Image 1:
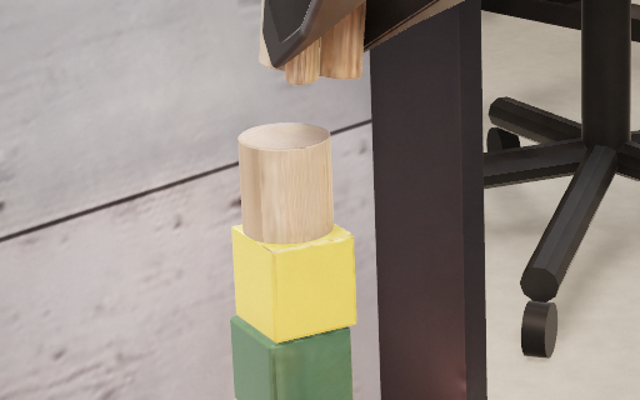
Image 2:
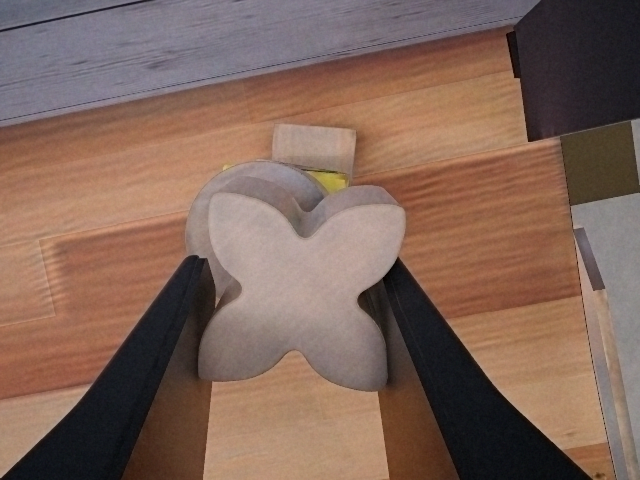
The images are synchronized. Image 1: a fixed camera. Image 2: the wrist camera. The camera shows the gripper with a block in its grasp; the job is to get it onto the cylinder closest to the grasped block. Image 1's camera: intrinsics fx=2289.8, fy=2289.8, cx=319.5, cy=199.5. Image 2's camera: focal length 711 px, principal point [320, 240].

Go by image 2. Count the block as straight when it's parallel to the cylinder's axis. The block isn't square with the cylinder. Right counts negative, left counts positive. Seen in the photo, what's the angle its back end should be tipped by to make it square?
3°

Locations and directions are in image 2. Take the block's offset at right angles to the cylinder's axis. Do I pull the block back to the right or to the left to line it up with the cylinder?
left

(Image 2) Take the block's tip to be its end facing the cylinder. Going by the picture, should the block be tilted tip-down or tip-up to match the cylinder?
tip-down

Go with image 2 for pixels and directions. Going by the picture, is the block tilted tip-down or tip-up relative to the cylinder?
tip-up

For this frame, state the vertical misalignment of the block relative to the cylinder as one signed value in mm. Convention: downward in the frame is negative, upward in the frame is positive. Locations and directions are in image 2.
-1.5 mm

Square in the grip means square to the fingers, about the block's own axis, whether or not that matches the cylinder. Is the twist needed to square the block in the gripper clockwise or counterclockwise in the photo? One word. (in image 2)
counterclockwise
